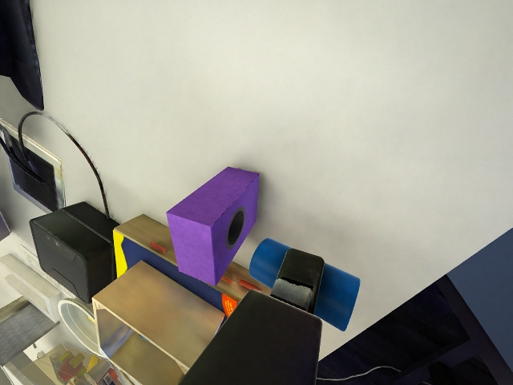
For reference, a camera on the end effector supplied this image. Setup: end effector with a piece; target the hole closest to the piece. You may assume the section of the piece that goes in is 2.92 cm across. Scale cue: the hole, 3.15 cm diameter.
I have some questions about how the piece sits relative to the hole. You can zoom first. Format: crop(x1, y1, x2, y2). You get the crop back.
crop(100, 105, 380, 385)
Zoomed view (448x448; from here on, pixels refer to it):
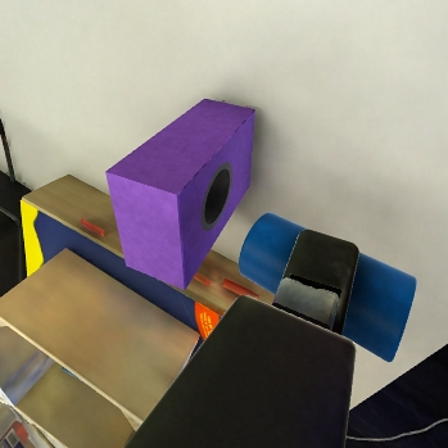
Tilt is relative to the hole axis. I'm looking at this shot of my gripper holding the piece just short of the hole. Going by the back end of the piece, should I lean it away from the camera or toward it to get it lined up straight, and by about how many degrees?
Away from the camera, 12°
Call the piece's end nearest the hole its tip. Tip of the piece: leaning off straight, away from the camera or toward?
Away
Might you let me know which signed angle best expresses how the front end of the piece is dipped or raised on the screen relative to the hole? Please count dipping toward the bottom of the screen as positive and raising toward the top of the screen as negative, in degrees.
-7°
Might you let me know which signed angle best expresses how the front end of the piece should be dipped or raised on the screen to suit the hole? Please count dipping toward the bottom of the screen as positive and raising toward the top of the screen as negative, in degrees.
+7°
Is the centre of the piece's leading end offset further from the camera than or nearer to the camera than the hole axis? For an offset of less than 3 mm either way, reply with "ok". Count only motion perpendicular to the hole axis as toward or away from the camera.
Nearer
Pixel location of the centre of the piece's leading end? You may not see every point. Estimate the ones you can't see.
(257, 242)
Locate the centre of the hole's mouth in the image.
(218, 196)
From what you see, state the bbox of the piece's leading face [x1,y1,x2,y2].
[237, 211, 274, 275]
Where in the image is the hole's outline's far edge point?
(226, 199)
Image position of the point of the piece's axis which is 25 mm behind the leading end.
(309, 270)
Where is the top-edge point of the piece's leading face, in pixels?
(270, 211)
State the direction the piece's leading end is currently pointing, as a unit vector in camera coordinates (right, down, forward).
[-0.82, -0.27, 0.49]
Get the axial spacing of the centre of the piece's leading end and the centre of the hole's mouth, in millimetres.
32.8
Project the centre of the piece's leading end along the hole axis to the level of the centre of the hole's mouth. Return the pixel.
(191, 220)
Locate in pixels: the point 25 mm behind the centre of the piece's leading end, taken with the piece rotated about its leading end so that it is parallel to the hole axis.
(313, 262)
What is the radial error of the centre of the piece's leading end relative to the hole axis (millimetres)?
29.6
